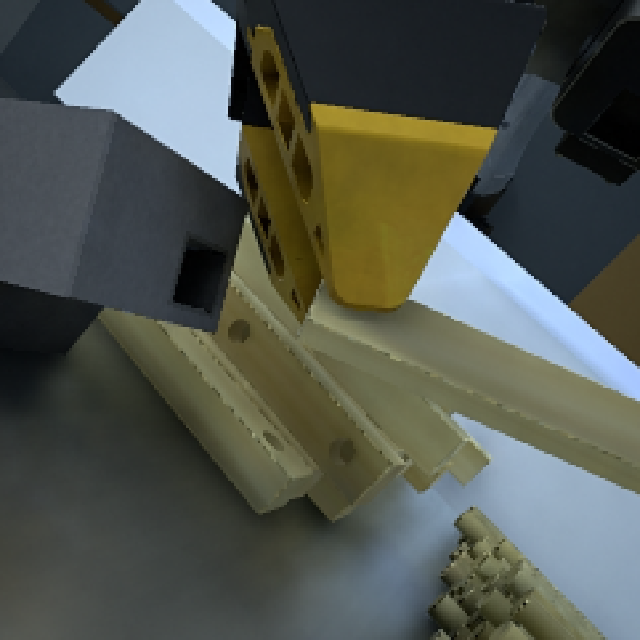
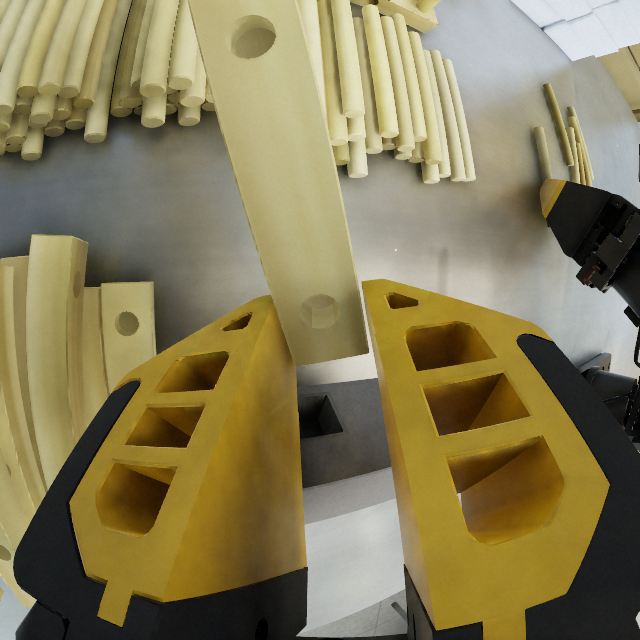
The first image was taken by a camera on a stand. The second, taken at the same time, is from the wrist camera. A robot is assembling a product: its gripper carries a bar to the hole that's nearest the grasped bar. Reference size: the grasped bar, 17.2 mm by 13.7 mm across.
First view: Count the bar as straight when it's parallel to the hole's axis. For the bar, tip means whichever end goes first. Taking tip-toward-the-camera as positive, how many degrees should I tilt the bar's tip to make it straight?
-23 degrees
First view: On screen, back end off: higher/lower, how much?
Lower, 12°
